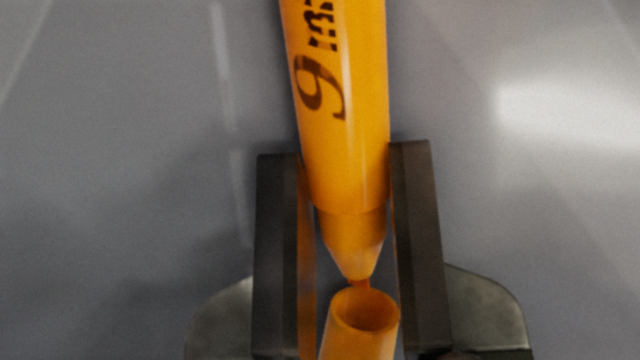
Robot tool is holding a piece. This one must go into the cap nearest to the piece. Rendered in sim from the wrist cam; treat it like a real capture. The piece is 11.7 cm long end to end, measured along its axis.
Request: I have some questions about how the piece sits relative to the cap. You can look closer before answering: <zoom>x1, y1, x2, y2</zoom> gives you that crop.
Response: <zoom>210, 170, 400, 360</zoom>
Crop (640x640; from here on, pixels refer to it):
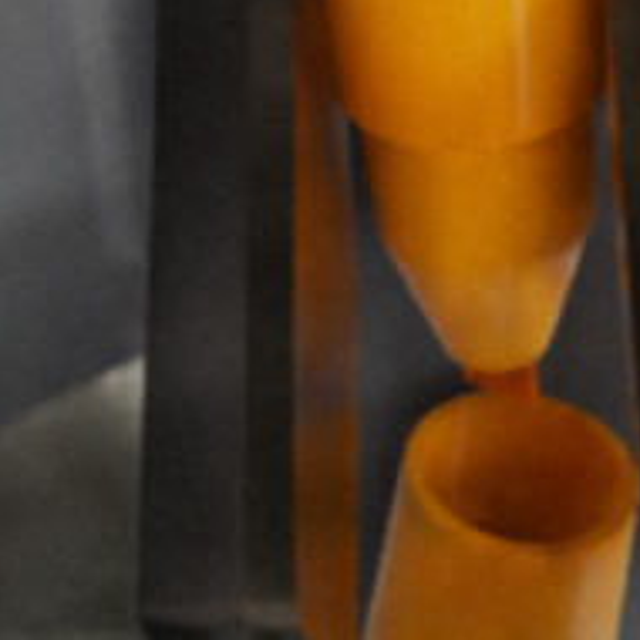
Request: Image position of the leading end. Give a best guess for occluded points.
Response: [510, 396]
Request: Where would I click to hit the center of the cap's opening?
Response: [521, 469]
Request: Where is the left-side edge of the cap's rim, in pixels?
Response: [421, 448]
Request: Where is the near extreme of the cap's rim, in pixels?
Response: [509, 541]
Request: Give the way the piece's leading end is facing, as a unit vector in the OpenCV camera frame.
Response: [0.11, 0.84, 0.54]
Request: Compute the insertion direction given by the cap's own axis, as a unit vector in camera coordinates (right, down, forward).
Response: [-0.10, 0.84, 0.53]
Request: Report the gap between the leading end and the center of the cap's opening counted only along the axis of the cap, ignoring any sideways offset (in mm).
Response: 5.8
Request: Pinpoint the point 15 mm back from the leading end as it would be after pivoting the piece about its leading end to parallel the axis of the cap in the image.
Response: [543, 215]
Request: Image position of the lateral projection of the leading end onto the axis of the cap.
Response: [534, 404]
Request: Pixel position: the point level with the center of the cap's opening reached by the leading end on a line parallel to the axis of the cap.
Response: [499, 461]
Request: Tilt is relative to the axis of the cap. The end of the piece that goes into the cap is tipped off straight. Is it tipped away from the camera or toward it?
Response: away
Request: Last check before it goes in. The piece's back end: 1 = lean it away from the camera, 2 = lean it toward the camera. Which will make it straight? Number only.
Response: 1
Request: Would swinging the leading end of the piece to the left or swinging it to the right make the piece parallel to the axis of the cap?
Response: Left
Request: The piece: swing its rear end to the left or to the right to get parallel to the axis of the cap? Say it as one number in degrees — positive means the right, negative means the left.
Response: 11
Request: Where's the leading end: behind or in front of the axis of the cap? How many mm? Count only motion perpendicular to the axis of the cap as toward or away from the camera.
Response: 0.3 mm behind
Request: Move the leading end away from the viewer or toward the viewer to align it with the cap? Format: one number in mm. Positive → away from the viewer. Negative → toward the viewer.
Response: -0.3
